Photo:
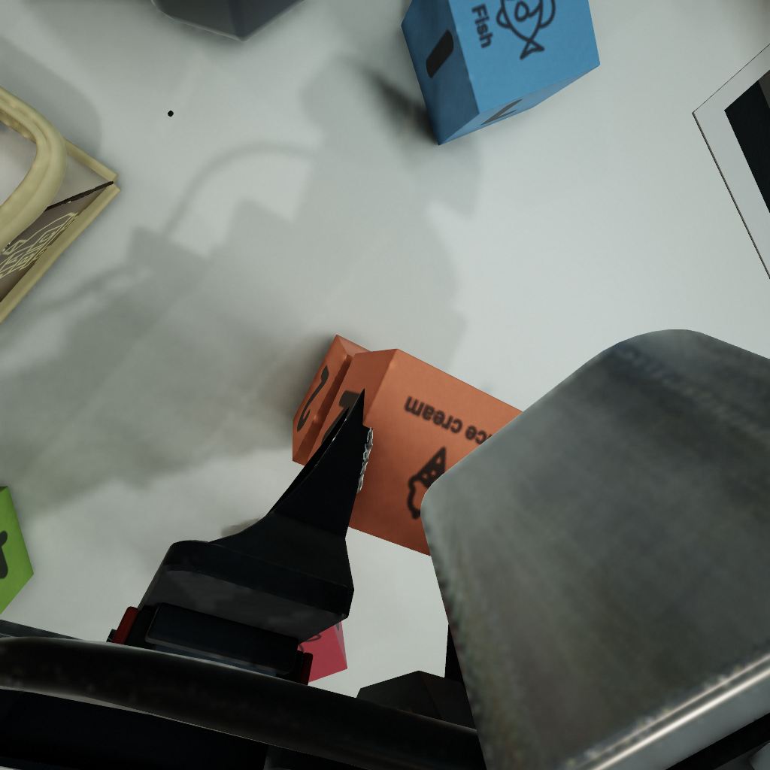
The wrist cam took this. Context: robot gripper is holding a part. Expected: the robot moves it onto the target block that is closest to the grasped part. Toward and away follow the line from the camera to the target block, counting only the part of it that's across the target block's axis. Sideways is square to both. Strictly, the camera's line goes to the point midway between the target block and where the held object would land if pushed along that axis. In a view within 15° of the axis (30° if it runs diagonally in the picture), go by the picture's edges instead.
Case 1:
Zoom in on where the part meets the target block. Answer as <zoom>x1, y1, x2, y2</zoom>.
<zoom>260, 300, 570, 610</zoom>
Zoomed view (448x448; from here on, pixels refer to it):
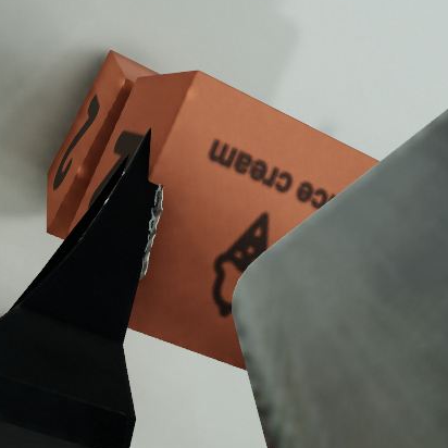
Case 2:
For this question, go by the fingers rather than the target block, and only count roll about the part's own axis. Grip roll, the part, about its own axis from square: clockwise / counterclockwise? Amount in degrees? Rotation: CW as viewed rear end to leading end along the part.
0 degrees
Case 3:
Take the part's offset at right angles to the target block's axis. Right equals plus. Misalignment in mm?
4 mm
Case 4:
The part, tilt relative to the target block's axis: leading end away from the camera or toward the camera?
Away
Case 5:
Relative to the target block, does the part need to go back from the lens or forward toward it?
Back from the lens, 1 mm.
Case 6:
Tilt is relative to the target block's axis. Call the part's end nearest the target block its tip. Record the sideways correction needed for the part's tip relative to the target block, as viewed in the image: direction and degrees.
Right, 11°
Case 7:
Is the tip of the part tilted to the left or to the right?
The tip is tilted to the left.
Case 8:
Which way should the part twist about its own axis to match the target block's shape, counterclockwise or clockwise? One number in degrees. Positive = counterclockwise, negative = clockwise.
0
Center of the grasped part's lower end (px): (181, 199)
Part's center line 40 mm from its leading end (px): (237, 228)
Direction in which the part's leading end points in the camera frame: [-0.29, -0.04, 0.96]
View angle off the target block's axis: 24 degrees
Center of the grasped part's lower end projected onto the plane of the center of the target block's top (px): (173, 183)
